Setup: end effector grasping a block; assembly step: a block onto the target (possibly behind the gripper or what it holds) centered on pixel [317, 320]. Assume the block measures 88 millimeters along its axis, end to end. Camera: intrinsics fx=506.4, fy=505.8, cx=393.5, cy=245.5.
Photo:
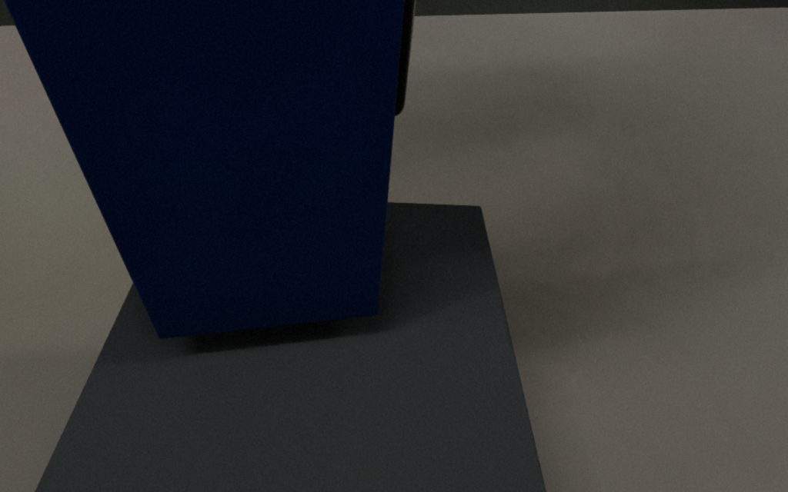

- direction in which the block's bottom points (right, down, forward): [-0.07, 0.70, 0.71]
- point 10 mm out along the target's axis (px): x=315, y=292
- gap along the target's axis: 9.3 mm
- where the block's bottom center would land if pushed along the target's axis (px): x=274, y=277
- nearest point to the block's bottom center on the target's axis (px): x=315, y=294

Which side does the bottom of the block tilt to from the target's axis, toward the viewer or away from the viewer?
away

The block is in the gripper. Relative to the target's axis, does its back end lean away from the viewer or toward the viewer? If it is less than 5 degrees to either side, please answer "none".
none

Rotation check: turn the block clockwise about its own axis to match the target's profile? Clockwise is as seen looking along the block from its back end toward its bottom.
yes

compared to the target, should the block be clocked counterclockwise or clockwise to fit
clockwise

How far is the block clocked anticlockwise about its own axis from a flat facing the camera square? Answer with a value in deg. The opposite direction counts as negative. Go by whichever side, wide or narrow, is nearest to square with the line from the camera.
-4.7

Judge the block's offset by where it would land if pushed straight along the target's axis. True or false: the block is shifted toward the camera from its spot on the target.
False

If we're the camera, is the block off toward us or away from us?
away from us

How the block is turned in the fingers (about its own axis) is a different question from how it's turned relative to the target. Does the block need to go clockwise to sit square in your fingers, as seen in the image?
Yes

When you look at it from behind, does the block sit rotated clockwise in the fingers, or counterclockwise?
counterclockwise
